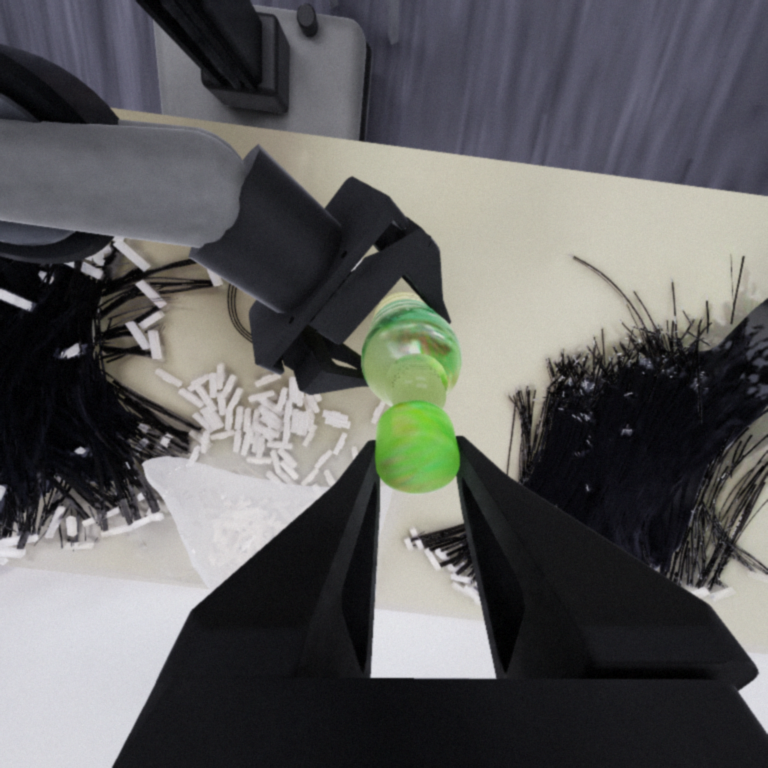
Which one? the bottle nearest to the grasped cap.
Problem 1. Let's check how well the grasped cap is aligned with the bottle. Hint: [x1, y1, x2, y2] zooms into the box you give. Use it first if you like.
[350, 320, 510, 480]
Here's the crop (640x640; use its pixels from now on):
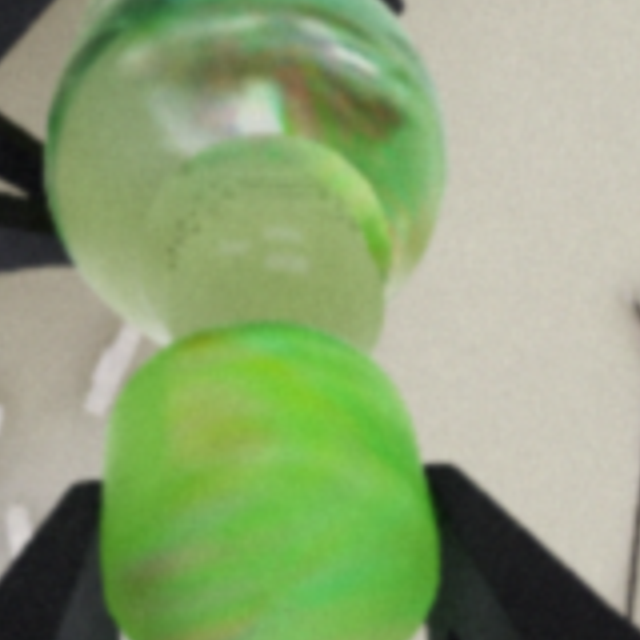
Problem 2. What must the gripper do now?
Swing the grasped cap's tail end 10.2° toward the viewer, pivoting on its leading end. Move the grasped cap 3.9 mm to the right and 5.9 mm toward the viewer. Then push it straight on.
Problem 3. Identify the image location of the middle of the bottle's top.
(275, 311)
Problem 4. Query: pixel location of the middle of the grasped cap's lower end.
(257, 444)
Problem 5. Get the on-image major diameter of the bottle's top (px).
220
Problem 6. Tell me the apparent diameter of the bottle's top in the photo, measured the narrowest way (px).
200
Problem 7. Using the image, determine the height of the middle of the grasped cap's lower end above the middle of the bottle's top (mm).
18.9
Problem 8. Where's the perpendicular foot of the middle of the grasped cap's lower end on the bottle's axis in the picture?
(289, 385)
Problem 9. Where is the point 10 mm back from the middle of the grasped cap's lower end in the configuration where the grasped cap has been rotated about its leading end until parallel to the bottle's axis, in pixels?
(263, 497)
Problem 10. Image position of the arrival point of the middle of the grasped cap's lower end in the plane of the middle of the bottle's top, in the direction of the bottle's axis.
(247, 364)
